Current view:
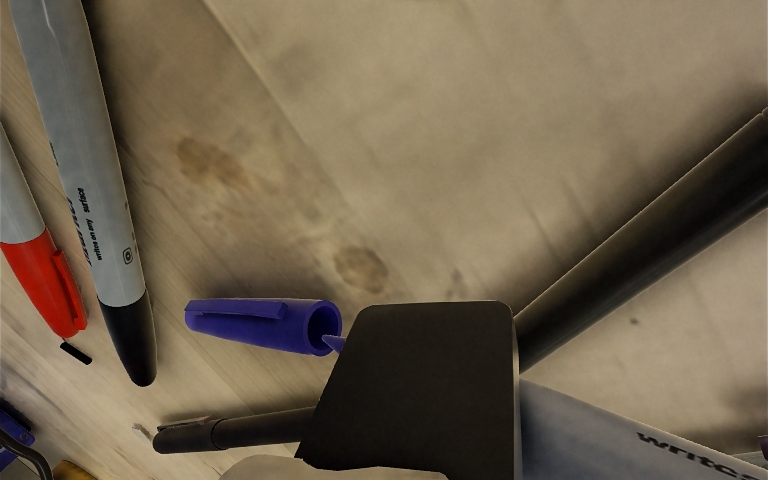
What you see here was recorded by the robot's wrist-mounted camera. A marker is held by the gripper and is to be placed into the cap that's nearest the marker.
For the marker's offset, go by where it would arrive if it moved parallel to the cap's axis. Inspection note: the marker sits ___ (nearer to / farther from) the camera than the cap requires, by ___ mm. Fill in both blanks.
Nearer to, 9.4 mm
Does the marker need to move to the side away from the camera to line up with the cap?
Yes
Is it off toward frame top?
No
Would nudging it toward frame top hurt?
No
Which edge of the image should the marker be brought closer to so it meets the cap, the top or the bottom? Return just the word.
top
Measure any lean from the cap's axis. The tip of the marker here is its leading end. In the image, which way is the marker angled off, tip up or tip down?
Tip up
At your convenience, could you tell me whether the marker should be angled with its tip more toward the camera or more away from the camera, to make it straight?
Toward
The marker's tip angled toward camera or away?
away
